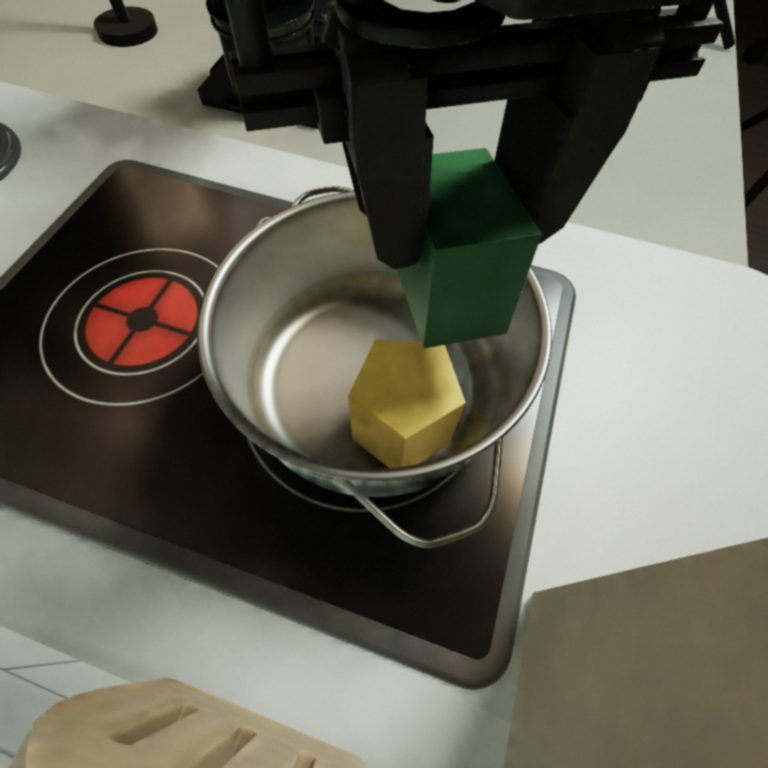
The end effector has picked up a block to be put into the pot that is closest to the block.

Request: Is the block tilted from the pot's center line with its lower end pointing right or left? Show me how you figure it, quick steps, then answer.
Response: Lower end at (446, 295)
30 mm back along its center line: (460, 214)
If it were straight, that would be at (463, 222)
The difference has a component of 3.2 px left
At about 3.81 px/mm, that's 3.2 / 3.81 = 0.8 mm
Its back end leans asin(0.8 / 30) = 2° that way, so its lower end points right
Final answer: Right
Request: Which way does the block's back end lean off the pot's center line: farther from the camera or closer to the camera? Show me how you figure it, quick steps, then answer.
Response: If it were straight, the block would be seen about 40° from end-on
It's seen about 46° from end-on
Its back end leans 46 - 40 = 6° farther from the camera, so its lower end points closer to the camera
Final answer: Farther
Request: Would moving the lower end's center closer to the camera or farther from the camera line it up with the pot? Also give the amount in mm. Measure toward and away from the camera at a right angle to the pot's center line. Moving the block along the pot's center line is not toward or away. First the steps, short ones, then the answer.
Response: Lower end at (446, 295), pot at (375, 309)
Gap along the axis ≈ 11.9 mm
Pushed straight in, it lands at (441, 317)
Its miss has a component of 1.4 px closer to the camera
Scale that way ≈ 2.35 px/mm
Offset = 1.4 / 2.35 = 0.6 mm
Final answer: Farther, 0.6 mm
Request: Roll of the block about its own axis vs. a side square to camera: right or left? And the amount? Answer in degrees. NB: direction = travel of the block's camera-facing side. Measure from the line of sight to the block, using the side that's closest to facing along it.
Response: Right, 24°
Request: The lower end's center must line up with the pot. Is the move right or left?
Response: Left
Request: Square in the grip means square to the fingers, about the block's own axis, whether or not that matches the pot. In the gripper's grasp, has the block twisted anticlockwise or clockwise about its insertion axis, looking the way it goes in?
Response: Clockwise
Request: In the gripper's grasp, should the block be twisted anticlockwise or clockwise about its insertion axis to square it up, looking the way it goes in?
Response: Anticlockwise
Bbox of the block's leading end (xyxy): [393, 250, 507, 349]
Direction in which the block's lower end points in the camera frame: [-0.01, 0.56, 0.83]
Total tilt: 6°
